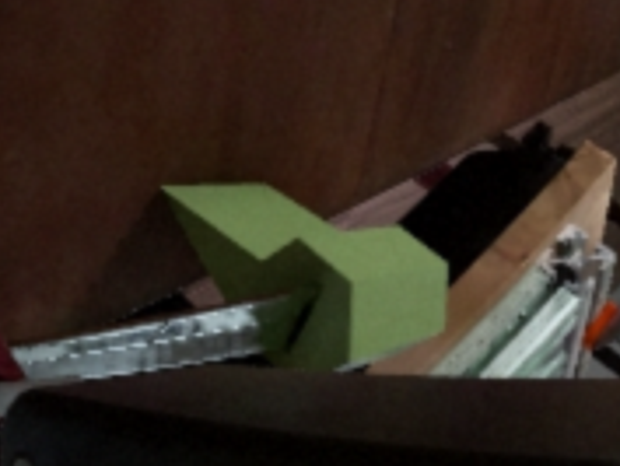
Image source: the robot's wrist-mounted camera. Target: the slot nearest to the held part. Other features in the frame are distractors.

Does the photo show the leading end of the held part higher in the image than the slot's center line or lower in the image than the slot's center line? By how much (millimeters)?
0.3 mm lower

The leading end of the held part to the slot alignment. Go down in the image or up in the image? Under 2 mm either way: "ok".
ok

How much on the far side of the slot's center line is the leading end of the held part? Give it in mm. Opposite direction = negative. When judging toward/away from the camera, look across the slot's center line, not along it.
-1.5

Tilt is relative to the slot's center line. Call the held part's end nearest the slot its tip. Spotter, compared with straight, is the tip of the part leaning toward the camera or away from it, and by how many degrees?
Away from the camera, 5.1°

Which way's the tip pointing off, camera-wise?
Away from the camera.

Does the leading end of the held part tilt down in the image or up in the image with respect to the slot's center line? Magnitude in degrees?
0.1° down
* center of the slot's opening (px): [296, 313]
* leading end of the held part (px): [298, 314]
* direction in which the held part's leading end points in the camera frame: [0.67, 0.02, 0.74]
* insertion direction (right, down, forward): [0.73, -0.01, 0.68]
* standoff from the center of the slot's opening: 1.2 mm
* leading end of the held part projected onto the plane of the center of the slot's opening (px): [301, 313]
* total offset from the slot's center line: 1.6 mm
